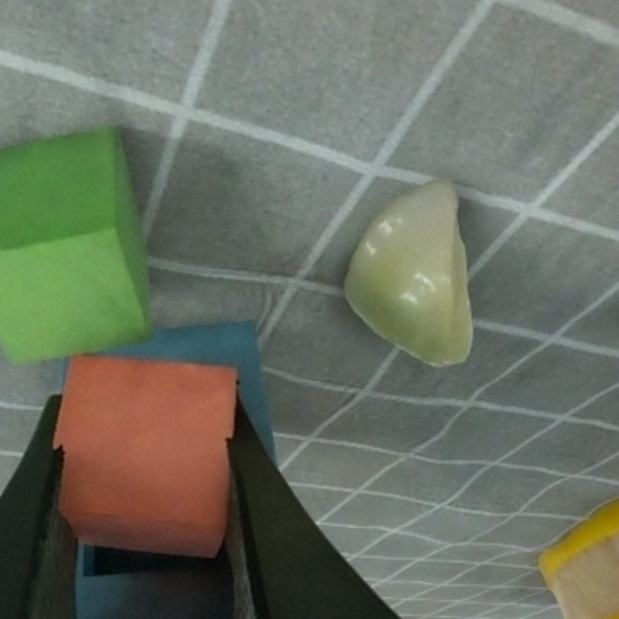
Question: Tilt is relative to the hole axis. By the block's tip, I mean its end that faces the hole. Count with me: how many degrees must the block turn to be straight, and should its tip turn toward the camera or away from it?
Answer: 12 degrees, toward the camera.

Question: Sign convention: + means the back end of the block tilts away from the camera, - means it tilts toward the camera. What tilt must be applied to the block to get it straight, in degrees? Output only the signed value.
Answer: +12

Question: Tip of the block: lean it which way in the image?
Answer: Right

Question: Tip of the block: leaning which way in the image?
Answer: Left

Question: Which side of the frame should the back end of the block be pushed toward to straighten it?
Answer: Left

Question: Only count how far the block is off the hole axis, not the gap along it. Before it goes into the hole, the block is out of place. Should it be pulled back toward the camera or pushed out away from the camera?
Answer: Pulled back

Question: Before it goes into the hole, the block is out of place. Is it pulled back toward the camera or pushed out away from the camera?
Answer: Pushed out

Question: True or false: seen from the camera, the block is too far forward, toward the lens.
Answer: False

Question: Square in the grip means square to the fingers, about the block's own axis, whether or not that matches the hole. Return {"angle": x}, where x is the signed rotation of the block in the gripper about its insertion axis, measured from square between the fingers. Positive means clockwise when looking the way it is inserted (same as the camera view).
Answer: {"angle": 8}

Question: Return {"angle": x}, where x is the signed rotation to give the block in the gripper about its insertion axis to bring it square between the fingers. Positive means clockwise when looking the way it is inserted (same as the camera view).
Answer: {"angle": -8}

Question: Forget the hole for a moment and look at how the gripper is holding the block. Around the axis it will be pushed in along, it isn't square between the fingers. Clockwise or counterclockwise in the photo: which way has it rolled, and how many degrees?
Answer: clockwise, 8 degrees

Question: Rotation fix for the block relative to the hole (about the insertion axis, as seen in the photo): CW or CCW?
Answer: CCW

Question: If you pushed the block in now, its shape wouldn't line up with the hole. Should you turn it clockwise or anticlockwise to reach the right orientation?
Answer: Turn it anticlockwise.

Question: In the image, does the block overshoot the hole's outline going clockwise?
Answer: Yes.
